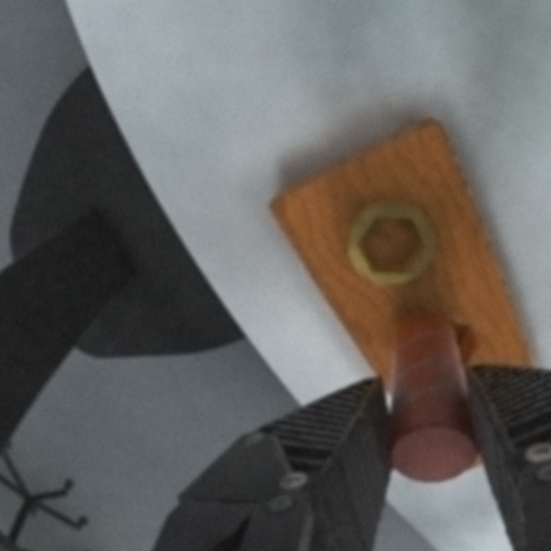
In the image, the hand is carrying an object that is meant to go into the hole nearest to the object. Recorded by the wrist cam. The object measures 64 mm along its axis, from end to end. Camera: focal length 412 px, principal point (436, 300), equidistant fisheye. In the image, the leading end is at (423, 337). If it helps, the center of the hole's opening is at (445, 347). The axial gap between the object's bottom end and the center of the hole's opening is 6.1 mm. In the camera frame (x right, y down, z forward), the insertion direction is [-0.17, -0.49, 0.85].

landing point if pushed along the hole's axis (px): (421, 329)
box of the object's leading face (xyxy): [393, 310, 454, 362]
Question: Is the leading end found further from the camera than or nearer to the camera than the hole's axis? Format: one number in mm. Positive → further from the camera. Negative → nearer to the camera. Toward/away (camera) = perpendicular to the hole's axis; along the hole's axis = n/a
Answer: -12.4
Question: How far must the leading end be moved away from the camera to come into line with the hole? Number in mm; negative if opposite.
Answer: 12.4
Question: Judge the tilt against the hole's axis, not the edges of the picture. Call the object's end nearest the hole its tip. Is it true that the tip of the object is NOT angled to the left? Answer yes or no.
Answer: yes
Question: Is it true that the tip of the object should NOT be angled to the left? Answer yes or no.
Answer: no
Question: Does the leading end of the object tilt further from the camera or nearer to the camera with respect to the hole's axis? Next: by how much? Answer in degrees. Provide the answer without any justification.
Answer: further, 6 degrees
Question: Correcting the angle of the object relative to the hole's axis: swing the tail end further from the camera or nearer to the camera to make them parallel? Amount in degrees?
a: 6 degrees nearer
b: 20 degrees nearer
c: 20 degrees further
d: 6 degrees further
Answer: d
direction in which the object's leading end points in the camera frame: [-0.07, -0.42, 0.90]
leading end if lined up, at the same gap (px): (448, 356)
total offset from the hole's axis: 14.5 mm
